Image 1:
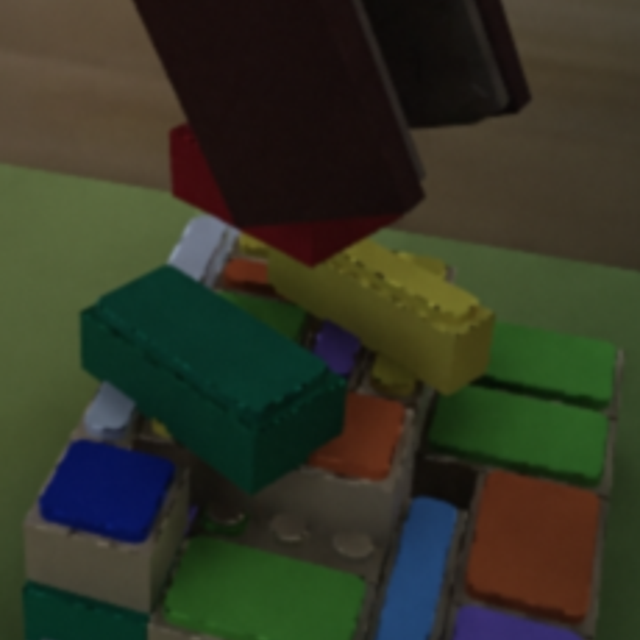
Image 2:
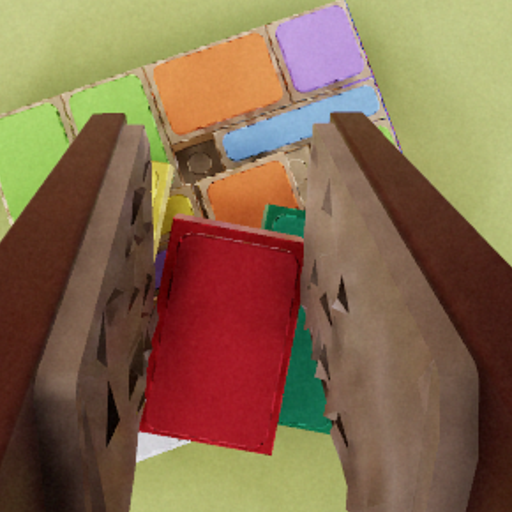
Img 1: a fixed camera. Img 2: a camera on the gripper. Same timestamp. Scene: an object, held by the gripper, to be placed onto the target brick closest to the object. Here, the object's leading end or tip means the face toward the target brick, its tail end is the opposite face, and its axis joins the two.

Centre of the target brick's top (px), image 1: [208, 331]
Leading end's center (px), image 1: [284, 206]
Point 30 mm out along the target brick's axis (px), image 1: [213, 124]
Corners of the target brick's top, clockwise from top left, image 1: [89, 300], [168, 260], [337, 366], [254, 415]
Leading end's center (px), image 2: [221, 318]
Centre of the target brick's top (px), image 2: [302, 320]
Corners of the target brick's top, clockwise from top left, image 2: [275, 211], [365, 229], [330, 431], [237, 414]
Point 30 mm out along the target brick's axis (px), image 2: [340, 370]
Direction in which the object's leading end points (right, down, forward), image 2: [-0.04, 0.03, 1.00]
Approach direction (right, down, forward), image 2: [-0.03, 0.09, 1.00]
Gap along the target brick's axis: 14 mm
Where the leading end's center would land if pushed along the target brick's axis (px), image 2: [220, 302]
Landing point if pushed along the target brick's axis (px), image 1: [279, 295]
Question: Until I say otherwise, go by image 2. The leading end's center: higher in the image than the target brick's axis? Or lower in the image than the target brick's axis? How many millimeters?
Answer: 3 mm higher
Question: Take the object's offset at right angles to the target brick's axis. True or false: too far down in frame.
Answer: False
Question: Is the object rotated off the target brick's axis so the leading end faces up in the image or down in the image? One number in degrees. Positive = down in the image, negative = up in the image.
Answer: -3
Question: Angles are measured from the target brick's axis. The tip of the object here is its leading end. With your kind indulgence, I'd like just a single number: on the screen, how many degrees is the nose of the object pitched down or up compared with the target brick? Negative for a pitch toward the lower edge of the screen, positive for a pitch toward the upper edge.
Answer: +3°
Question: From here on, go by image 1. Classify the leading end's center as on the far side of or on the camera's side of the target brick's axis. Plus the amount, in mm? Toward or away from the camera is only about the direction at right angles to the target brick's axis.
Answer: 9 mm to the far side
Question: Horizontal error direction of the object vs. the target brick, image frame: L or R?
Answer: R
